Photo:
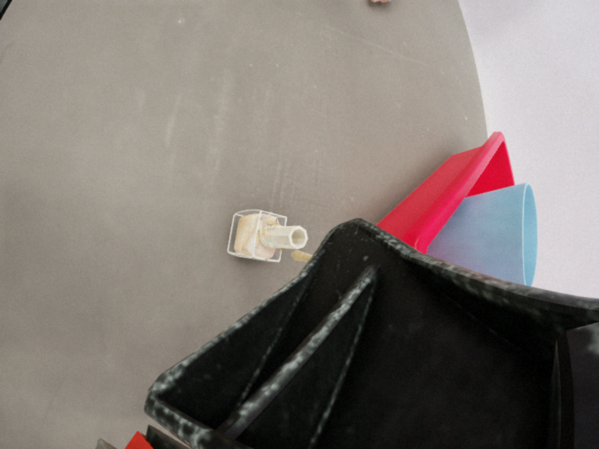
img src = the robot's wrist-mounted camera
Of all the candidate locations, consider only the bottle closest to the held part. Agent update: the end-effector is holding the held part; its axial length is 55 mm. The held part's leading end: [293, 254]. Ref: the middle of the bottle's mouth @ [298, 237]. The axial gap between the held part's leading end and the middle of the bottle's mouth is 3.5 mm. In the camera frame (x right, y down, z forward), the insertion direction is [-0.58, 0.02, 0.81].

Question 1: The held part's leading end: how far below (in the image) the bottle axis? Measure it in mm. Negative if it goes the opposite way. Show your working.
Leading end at [293, 254], bottle at [298, 237]
Gap along the axis ≈ 3.5 mm
Pushed straight in, it lands at [289, 254]
Its miss has a component of 17.1 px down in the image
Scale that way ≈ 2.13 px/mm
Offset = 17.1 / 2.13 = 8.0 mm
=> 8.0
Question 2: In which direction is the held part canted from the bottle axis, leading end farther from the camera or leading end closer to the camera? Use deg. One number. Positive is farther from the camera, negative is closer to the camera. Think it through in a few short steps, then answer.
Leading end at [293, 254]
10 mm back along its center line: [304, 257]
If it were straight, that would be at [306, 256]
The difference has a component of 1.5 px closer to the camera
At about 1.87 px/mm, that's 1.5 / 1.87 = 0.8 mm
Its rear end leans asin(0.8 / 10) = 5° that way, so its leading end points farther from the camera
=> 5
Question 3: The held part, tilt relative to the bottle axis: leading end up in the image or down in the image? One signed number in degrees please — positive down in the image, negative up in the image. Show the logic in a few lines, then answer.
Leading end at [293, 254]
10 mm back along its center line: [304, 257]
If it were straight, that would be at [306, 256]
The difference has a component of 1.1 px down in the image
At about 2.34 px/mm, that's 1.1 / 2.34 = 0.5 mm
Its rear end leans asin(0.5 / 10) = 3° that way, so its leading end points up in the image
=> -3
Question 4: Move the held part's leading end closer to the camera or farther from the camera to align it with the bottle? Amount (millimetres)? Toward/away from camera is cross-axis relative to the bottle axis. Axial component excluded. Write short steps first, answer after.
Leading end at [293, 254], bottle at [298, 237]
Gap along the axis ≈ 3.5 mm
Pushed straight in, it lands at [289, 254]
Its miss has a component of 8.3 px closer to the camera
Scale that way ≈ 1.75 px/mm
Offset = 8.3 / 1.75 = 4.7 mm
=> Farther, 4.7 mm
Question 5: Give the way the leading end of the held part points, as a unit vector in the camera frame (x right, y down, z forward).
[-0.51, -0.02, 0.86]
